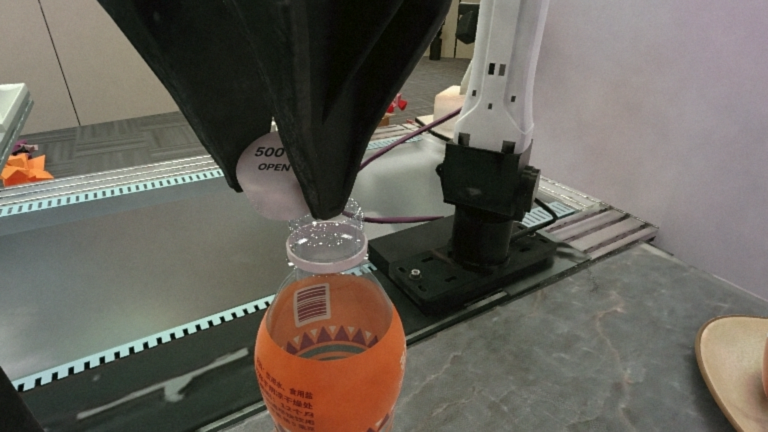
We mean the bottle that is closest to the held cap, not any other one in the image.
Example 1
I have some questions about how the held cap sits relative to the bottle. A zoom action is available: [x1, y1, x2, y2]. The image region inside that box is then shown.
[200, 40, 430, 270]
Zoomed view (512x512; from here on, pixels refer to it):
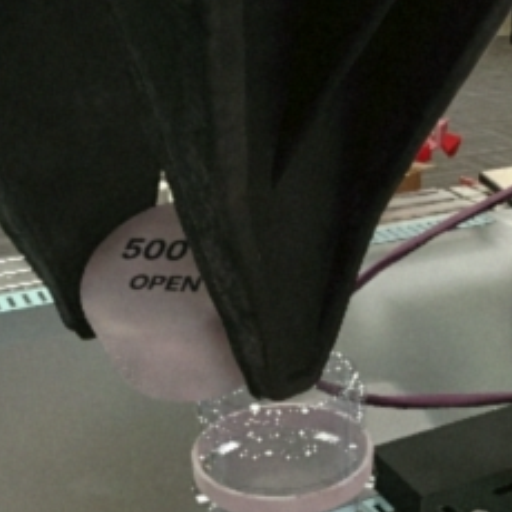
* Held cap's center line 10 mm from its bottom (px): (183, 281)
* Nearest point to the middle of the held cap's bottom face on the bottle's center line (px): (277, 335)
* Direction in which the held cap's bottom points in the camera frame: [0.15, 0.58, 0.80]
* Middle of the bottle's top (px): (279, 375)
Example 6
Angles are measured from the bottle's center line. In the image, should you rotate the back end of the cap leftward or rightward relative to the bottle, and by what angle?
Rightward, 14°
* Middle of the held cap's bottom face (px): (205, 324)
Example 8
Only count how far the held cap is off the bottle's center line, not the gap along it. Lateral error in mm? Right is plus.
-11.0 mm
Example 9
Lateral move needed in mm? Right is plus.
11.0 mm
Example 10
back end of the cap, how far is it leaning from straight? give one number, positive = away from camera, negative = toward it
-23°
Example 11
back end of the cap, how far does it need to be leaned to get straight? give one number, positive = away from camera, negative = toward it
+23°
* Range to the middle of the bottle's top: 14.9 cm
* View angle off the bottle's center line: 62 degrees
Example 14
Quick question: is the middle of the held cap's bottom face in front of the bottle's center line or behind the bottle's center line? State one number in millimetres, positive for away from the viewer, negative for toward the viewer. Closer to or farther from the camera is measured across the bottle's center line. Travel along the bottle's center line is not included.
5.7
